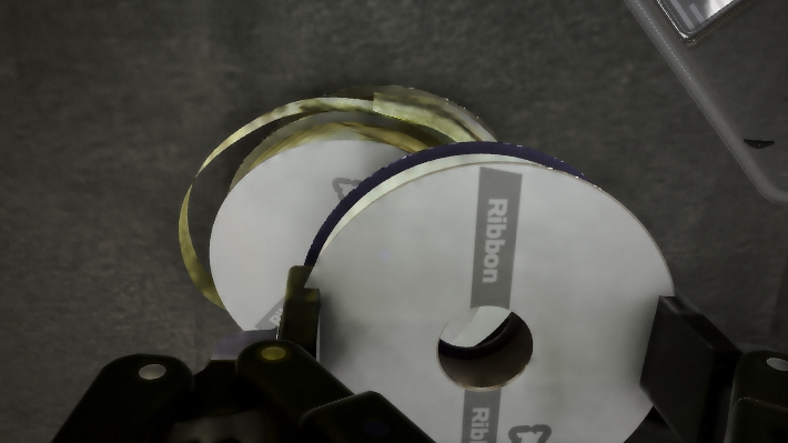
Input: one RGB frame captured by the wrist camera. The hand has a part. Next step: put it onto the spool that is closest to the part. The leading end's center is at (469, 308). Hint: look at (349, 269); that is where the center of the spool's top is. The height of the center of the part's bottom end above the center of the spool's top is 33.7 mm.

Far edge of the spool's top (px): (355, 375)
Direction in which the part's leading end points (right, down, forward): [-0.04, -0.32, 0.95]
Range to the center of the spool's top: 20.6 cm
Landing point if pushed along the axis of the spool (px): (458, 234)
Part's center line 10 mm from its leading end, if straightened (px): (473, 335)
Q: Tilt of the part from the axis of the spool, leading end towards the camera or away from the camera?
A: Away
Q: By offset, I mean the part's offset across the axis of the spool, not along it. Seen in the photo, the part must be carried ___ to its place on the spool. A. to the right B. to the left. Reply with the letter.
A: B
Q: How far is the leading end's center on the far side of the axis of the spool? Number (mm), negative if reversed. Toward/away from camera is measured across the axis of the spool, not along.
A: -12
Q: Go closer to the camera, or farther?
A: Farther.
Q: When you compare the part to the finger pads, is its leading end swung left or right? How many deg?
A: 0°
